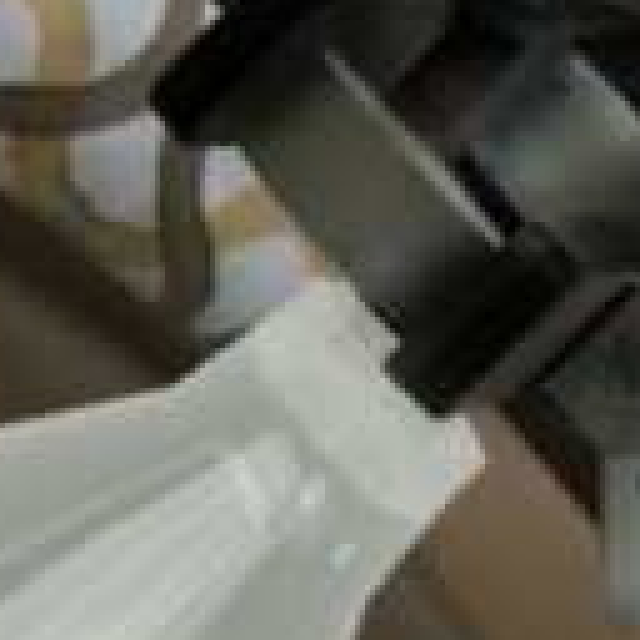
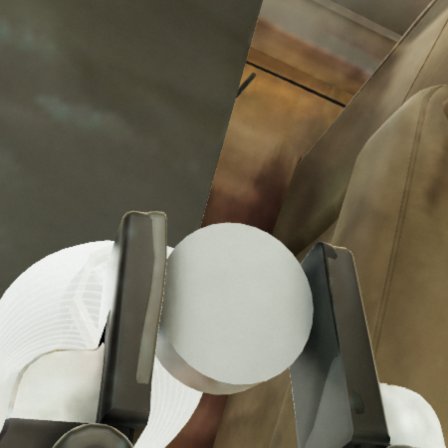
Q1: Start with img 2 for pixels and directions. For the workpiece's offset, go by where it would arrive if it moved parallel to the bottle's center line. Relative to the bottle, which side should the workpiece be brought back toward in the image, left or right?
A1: Left
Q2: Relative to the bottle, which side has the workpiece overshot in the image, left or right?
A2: Right
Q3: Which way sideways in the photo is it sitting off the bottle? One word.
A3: right
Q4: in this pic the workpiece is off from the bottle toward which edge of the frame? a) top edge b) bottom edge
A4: b
